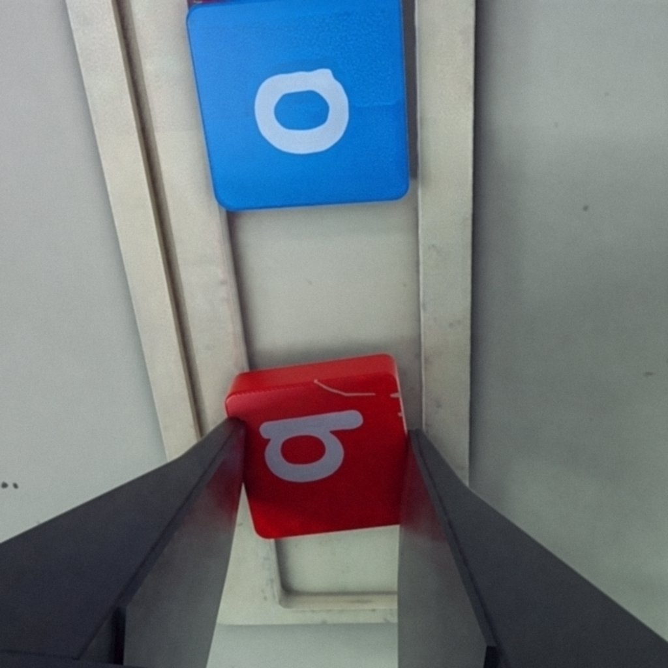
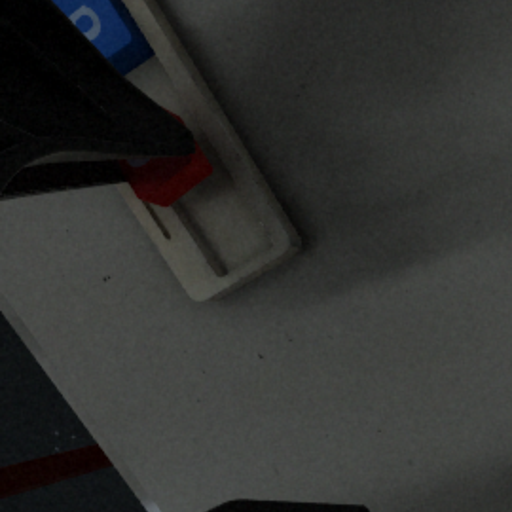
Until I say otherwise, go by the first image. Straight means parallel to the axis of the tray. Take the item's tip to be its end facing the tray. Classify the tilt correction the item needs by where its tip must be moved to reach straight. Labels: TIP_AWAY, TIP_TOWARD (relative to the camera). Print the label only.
TIP_TOWARD
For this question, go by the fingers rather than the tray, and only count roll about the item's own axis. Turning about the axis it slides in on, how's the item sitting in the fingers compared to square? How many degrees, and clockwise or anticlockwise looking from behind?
15 degrees anticlockwise
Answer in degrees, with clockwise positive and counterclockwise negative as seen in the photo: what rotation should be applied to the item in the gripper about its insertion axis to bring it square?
+15°
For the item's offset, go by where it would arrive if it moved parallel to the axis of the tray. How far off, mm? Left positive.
2.1 mm
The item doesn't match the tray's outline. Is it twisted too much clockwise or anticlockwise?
anticlockwise
